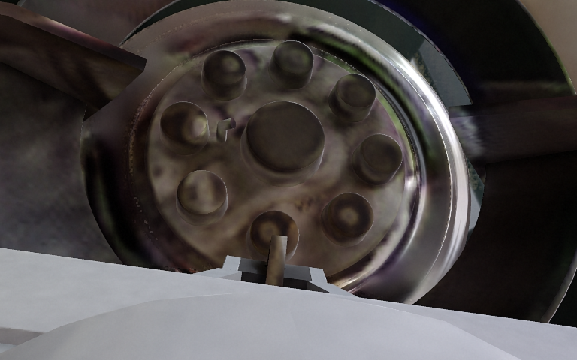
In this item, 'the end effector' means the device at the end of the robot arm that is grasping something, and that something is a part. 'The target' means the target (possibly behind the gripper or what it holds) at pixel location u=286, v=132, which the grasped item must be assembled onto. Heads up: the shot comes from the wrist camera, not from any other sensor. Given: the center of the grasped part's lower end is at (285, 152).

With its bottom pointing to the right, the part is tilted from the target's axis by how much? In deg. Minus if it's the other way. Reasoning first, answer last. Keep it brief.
Bottom at (285, 152)
50 mm back along its center line: (297, 95)
If it were straight, that would be at (306, 94)
The difference has a component of 8.0 px to the left
At about 2.58 px/mm, that's 8.0 / 2.58 = 3.1 mm
Its tail end leans asin(3.1 / 50) = 4° that way, so its bottom points to the right
=> 4
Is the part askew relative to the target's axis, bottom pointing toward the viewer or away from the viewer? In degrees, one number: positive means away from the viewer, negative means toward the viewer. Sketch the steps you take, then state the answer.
Bottom at (285, 152)
50 mm back along its center line: (297, 95)
If it were straight, that would be at (306, 94)
The difference has a component of 3.8 px toward the viewer
At about 2.13 px/mm, that's 3.8 / 2.13 = 1.8 mm
Its tail end leans asin(1.8 / 50) = 2° that way, so its bottom points away from the viewer
=> 2
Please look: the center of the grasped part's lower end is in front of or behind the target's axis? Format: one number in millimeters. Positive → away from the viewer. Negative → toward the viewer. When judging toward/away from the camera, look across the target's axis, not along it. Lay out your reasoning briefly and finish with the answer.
Bottom at (285, 152), target at (286, 132)
Gap along the axis ≈ 9.1 mm
Pushed straight on, it lands at (283, 160)
Its miss has a component of 27.0 px toward the viewer
Scale that way ≈ 1.72 px/mm
Offset = 27.0 / 1.72 = 15.7 mm
=> -15.7
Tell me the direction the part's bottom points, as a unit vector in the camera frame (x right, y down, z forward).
[-0.09, 0.38, 0.92]
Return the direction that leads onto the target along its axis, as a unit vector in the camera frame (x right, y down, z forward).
[-0.16, 0.40, 0.90]
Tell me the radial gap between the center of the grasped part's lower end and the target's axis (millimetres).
16.0 mm
